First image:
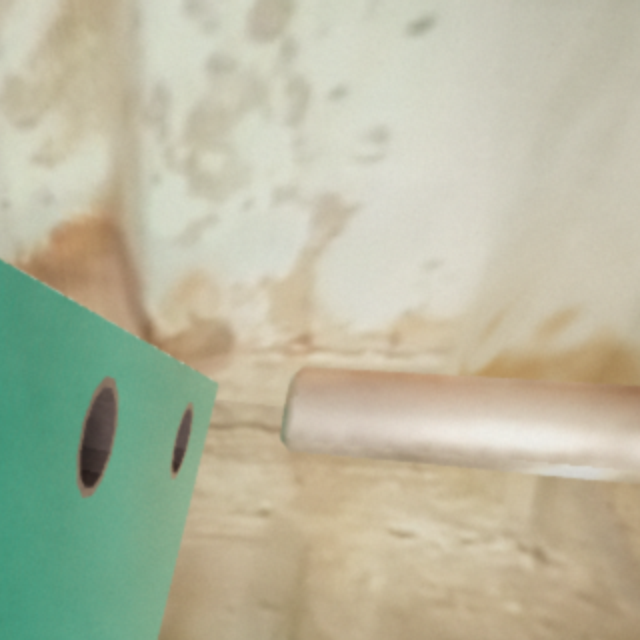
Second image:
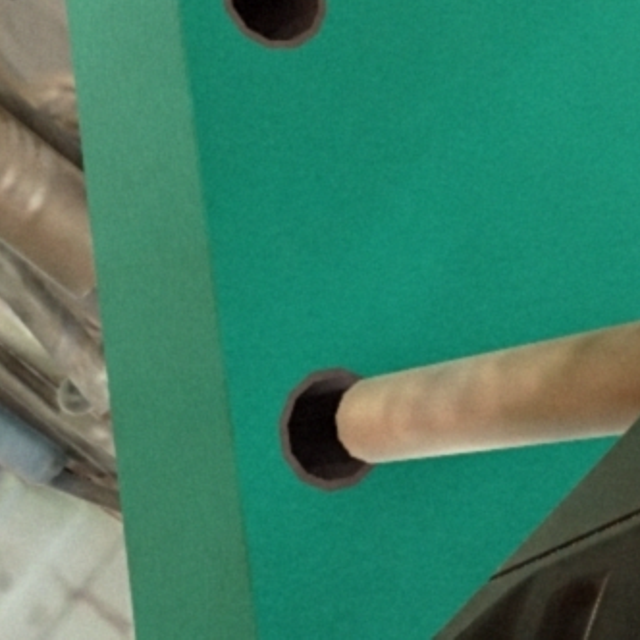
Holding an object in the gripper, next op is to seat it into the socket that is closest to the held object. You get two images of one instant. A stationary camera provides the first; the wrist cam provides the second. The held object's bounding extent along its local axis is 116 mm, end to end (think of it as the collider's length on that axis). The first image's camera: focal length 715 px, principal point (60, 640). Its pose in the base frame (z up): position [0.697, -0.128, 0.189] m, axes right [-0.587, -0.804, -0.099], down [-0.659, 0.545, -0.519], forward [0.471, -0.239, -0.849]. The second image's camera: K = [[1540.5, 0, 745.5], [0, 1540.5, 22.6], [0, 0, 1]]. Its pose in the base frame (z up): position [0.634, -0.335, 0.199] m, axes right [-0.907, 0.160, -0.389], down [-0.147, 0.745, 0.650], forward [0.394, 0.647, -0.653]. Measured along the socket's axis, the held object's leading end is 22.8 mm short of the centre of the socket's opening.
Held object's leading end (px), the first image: (286, 409)
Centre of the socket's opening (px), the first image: (98, 438)
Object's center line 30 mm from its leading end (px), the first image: (566, 430)
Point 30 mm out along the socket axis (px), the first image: (326, 486)
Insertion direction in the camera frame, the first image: [-0.92, -0.27, 0.27]
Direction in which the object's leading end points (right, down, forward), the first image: [-0.93, -0.18, 0.31]
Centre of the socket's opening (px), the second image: (334, 428)
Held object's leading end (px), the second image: (371, 420)
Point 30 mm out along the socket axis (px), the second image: (460, 406)
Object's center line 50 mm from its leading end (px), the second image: (596, 383)
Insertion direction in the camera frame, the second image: [-0.69, 0.27, 0.68]
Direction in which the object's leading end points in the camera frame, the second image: [-0.61, 0.26, 0.74]
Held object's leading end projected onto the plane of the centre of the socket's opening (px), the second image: (279, 436)
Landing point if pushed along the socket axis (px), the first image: (111, 377)
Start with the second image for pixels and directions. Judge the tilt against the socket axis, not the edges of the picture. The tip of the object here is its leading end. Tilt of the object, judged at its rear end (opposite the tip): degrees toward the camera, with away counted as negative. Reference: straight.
6°
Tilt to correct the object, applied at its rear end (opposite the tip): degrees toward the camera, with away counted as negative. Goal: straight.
-6°
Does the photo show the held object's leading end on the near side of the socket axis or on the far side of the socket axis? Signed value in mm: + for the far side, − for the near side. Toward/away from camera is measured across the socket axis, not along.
-8.0
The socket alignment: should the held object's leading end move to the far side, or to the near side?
Far side
